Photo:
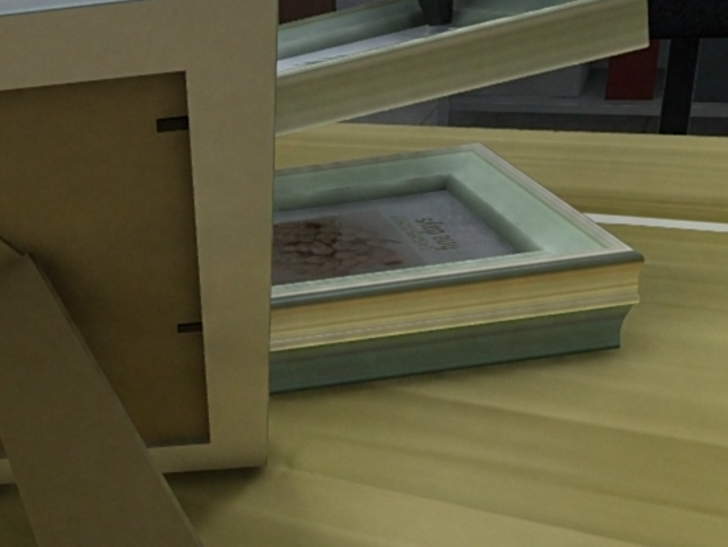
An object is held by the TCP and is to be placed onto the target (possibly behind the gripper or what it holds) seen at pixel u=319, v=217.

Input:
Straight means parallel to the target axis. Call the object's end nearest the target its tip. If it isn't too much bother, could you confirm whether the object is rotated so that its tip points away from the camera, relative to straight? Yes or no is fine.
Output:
No
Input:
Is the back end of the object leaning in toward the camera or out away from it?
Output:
away
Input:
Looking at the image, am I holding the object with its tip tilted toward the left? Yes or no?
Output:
No
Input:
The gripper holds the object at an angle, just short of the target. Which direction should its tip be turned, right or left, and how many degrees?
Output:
Left, 7.0 degrees
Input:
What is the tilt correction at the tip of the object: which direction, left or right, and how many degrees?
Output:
Left, 7.0°
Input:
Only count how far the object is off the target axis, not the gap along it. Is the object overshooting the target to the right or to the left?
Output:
left
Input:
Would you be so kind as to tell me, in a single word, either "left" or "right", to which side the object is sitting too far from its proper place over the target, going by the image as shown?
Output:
left
